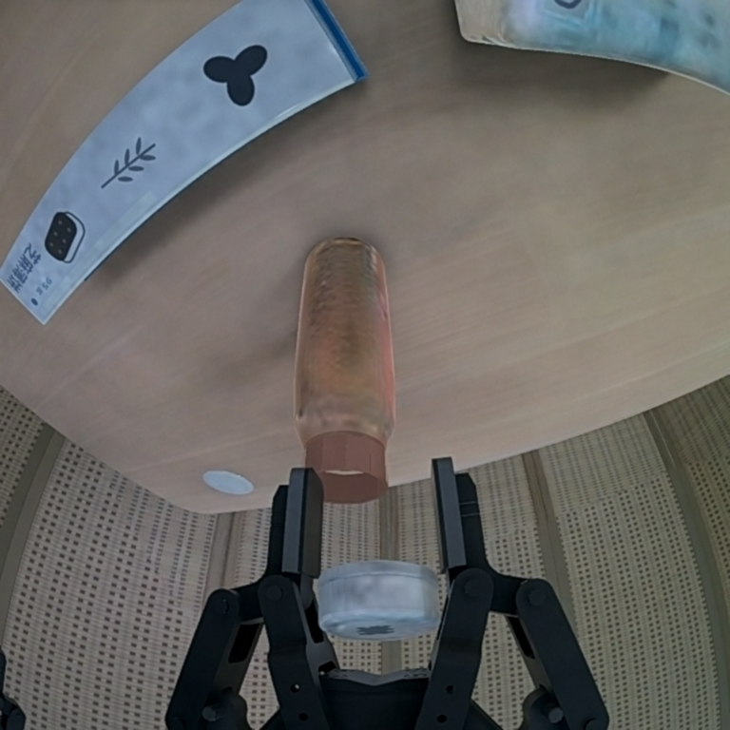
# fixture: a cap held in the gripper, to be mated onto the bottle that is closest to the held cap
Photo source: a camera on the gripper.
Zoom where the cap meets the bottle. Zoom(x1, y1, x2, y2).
zoom(250, 430, 480, 660)
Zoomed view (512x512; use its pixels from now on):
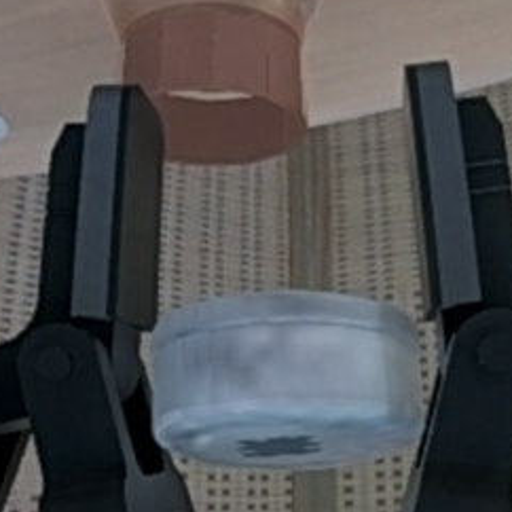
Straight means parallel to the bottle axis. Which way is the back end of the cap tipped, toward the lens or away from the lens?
Toward the lens
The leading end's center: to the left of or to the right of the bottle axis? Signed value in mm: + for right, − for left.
12.7
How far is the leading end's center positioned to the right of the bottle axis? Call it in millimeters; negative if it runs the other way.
12.7
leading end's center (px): (285, 342)
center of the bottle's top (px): (209, 131)
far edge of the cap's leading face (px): (279, 381)
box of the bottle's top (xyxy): [110, 86, 308, 167]
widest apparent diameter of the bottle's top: 198 px
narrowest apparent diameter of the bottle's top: 80 px
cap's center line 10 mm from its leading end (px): (285, 401)
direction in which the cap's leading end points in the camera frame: [0.01, -0.58, 0.81]
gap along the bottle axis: 38.1 mm
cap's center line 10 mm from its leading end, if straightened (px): (285, 403)
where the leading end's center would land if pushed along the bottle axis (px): (282, 126)
